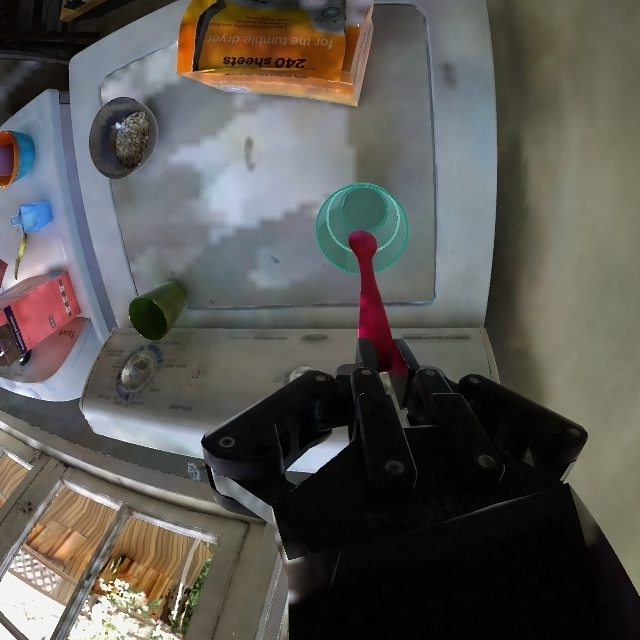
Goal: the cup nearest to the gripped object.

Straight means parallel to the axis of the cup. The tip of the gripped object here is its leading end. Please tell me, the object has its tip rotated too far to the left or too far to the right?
Too far to the left.

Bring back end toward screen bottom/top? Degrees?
Toward screen top, 14°

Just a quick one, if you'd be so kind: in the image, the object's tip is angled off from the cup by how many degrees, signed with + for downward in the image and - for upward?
-14°
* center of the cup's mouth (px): (361, 230)
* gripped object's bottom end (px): (361, 230)
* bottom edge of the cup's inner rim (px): (360, 272)
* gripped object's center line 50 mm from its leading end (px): (365, 258)
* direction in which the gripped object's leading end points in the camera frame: [0.05, -0.67, 0.74]
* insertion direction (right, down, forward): [0.15, -0.47, 0.87]

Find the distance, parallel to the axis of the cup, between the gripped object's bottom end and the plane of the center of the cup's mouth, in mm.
Hard to tell from nearly end-on: probably 0 to 7 mm. A look from the side would settle it.
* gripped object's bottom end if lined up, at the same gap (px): (361, 230)
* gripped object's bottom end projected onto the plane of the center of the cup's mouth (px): (361, 230)
